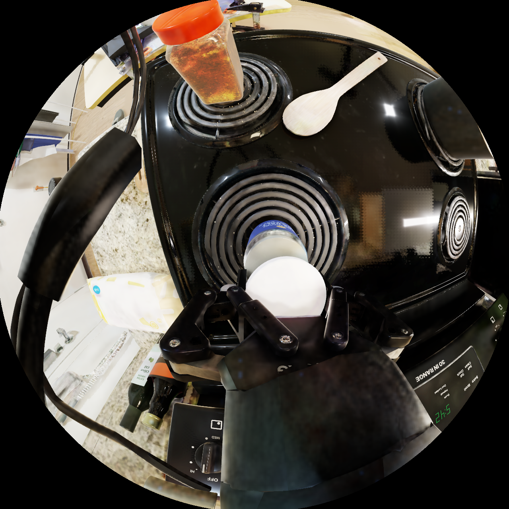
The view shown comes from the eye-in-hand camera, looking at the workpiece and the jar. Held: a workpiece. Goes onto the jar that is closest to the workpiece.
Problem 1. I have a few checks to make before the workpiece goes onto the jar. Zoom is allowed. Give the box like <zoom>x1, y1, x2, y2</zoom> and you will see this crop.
<zoom>190, 190, 360, 360</zoom>
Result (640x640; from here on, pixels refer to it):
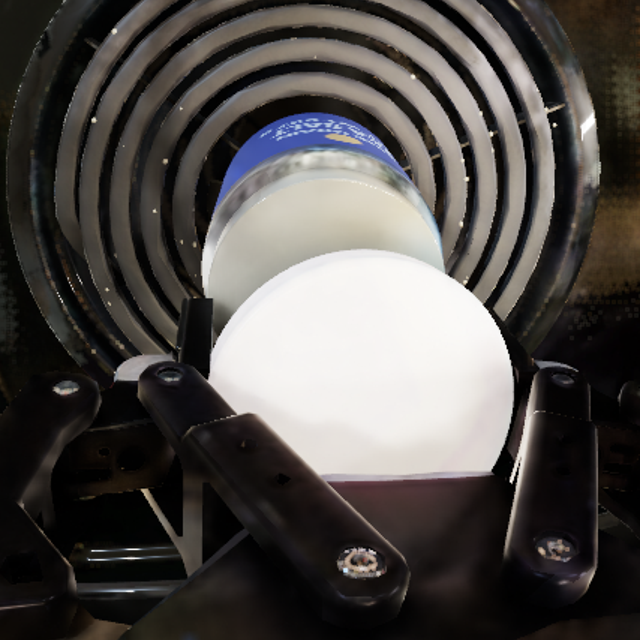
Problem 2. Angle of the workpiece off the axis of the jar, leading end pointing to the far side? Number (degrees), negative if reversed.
+12
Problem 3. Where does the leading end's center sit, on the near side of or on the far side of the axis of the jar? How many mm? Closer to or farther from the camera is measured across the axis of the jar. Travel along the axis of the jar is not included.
Far side, 14.3 mm
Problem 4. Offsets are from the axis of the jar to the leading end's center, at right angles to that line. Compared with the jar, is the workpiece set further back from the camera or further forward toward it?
Further back
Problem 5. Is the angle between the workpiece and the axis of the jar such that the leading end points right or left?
Left
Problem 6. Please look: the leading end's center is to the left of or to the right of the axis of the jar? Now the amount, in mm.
Right, 1.4 mm
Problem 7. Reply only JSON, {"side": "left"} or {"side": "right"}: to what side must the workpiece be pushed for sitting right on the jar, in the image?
{"side": "left"}
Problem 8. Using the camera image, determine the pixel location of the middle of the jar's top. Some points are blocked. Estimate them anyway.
(328, 296)
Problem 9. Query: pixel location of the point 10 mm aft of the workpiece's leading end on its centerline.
(365, 416)
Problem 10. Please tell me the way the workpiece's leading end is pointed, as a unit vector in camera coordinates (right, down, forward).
[-0.04, -0.09, 0.99]
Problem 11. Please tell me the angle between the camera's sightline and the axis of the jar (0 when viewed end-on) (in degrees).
23°
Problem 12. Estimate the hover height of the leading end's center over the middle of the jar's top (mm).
25.8 mm
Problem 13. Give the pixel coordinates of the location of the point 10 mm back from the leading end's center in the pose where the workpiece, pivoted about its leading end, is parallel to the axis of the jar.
(360, 426)
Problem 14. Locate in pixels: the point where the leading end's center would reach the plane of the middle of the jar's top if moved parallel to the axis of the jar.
(344, 346)
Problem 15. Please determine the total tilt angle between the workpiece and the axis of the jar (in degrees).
14°
